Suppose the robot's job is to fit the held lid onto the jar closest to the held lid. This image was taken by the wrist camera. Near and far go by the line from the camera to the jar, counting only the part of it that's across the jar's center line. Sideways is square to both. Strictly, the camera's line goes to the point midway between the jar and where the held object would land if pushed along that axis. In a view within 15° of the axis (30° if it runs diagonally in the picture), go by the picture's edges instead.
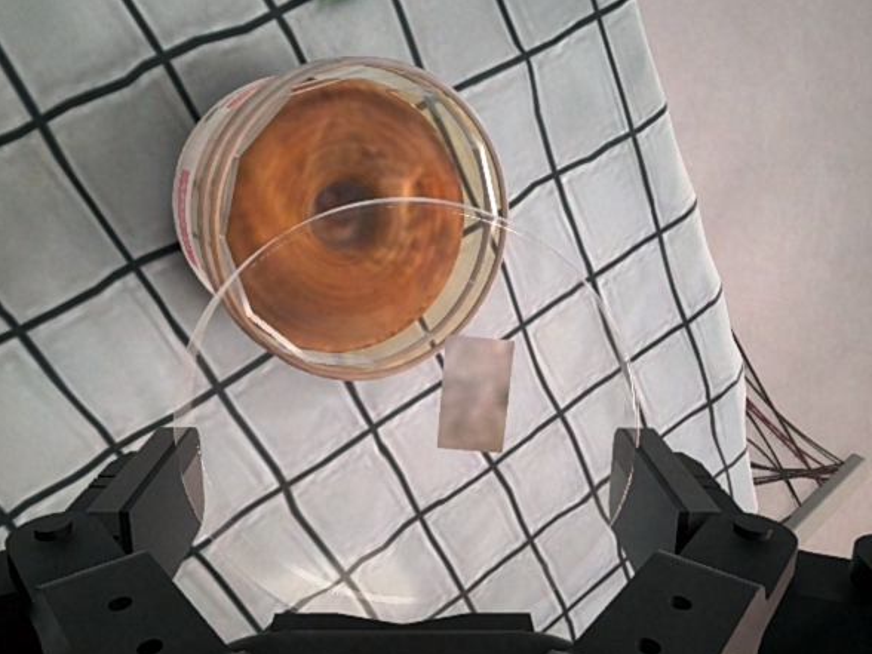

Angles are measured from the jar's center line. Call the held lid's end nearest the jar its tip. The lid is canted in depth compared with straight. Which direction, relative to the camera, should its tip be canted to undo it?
Toward the camera

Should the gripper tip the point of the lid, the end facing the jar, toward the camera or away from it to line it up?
Toward the camera

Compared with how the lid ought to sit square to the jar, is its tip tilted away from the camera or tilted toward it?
Away from the camera

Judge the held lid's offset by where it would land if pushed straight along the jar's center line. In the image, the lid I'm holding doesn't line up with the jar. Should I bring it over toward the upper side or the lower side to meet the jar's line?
upper

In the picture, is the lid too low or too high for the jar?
It's too low in the picture.
